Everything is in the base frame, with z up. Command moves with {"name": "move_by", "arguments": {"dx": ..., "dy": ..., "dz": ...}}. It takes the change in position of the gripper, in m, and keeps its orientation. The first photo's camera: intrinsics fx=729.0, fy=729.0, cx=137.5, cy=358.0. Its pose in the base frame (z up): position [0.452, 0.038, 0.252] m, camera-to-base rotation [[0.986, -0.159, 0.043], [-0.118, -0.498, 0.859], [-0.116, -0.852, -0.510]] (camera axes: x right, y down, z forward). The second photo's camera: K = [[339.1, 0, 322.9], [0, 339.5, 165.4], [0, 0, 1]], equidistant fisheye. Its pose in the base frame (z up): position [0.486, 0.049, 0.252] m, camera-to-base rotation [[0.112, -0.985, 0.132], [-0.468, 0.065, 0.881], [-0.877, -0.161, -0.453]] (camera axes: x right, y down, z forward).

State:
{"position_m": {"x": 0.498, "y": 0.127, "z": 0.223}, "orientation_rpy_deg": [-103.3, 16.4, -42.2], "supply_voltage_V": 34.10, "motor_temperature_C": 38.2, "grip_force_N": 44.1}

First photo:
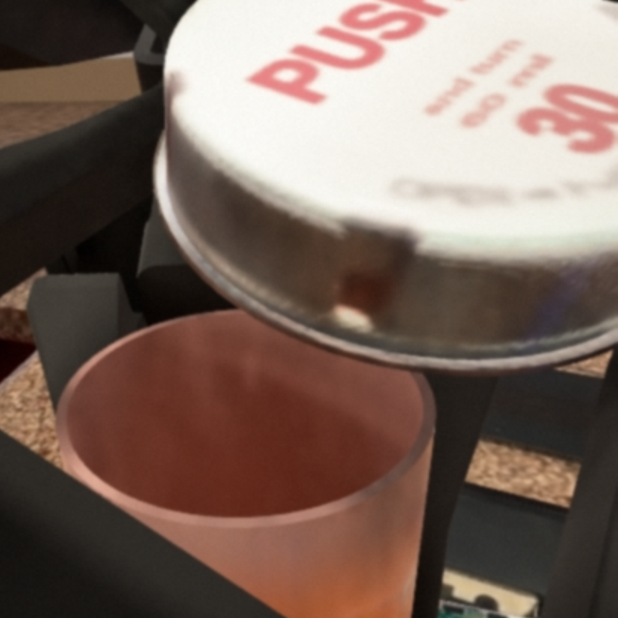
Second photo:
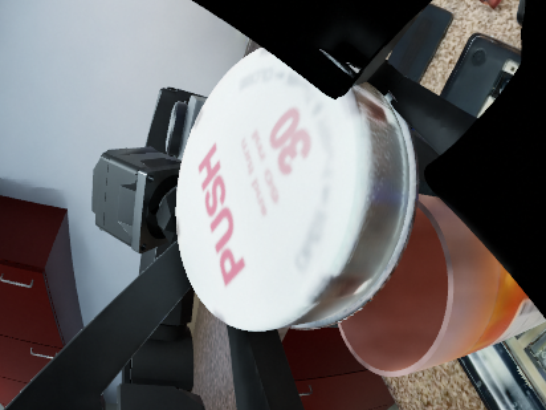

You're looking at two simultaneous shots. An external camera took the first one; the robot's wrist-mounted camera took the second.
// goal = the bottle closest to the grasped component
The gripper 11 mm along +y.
{"name": "move_by", "arguments": {"dx": 0.000, "dy": 0.011, "dz": 0.000}}
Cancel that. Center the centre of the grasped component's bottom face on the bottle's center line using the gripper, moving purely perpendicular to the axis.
{"name": "move_by", "arguments": {"dx": -0.021, "dy": 0.001, "dz": 0.000}}
